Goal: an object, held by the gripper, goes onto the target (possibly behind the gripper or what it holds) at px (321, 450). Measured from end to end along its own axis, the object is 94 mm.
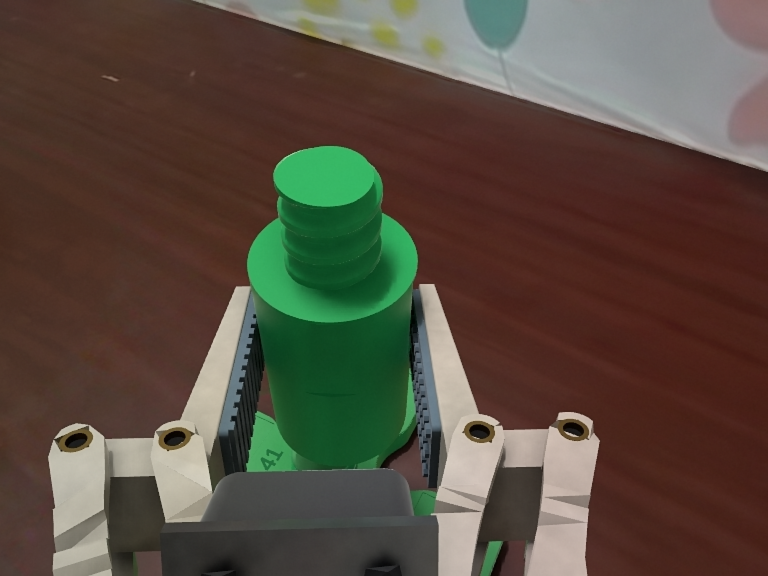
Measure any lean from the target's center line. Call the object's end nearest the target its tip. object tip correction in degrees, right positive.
2
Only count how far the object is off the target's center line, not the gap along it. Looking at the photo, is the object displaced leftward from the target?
No
